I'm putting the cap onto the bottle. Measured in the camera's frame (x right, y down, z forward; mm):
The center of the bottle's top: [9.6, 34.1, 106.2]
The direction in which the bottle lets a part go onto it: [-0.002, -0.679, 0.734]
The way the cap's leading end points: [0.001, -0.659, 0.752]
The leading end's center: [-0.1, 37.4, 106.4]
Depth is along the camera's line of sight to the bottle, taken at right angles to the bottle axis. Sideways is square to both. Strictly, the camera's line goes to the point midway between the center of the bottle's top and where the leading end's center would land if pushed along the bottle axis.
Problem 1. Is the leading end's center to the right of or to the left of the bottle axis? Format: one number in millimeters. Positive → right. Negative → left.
-9.8
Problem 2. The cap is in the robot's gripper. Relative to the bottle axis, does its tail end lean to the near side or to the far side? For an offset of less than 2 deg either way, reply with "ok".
ok
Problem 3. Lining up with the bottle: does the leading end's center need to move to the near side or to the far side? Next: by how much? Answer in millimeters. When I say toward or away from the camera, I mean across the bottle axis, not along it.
2.2 mm to the near side
